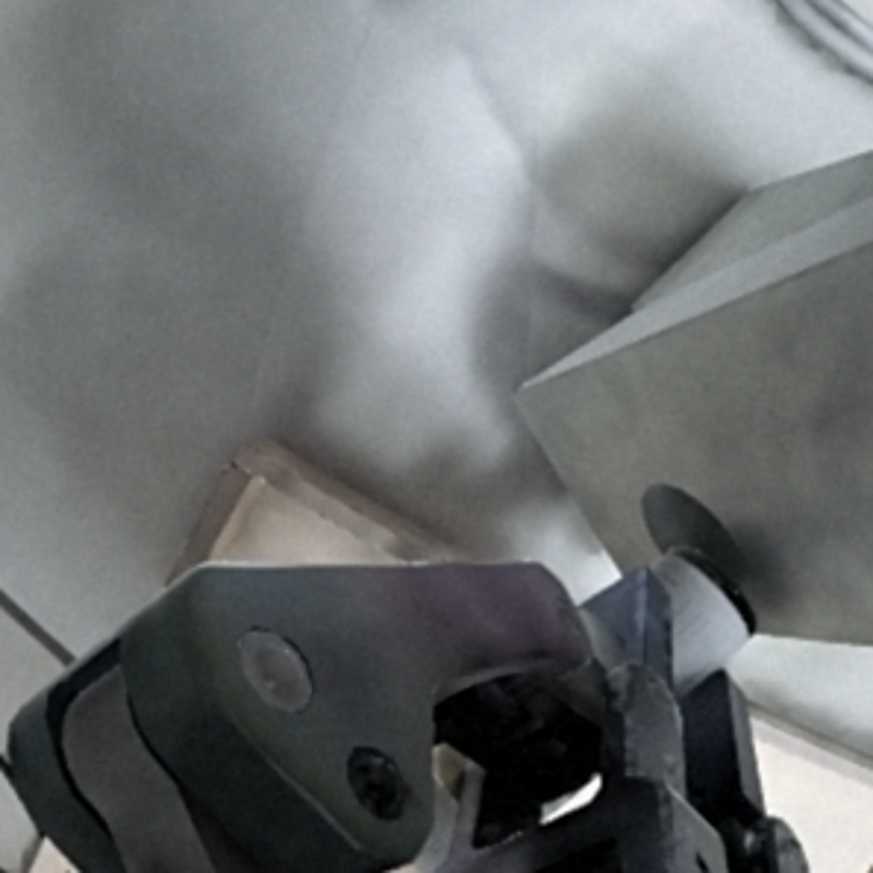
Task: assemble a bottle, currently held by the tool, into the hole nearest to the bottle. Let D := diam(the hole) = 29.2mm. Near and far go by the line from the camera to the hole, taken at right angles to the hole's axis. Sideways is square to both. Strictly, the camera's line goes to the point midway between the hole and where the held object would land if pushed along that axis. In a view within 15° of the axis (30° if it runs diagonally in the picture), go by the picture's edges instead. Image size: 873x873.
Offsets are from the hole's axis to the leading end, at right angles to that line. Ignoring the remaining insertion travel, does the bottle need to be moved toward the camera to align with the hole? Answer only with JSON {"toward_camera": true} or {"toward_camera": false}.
{"toward_camera": false}
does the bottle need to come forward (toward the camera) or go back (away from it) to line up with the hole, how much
back, 3 mm
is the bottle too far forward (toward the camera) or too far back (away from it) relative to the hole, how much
too far forward, 3 mm
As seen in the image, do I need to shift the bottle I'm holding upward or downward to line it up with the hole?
upward
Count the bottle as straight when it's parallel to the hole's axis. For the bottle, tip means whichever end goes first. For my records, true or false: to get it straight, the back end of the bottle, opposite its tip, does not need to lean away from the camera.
True
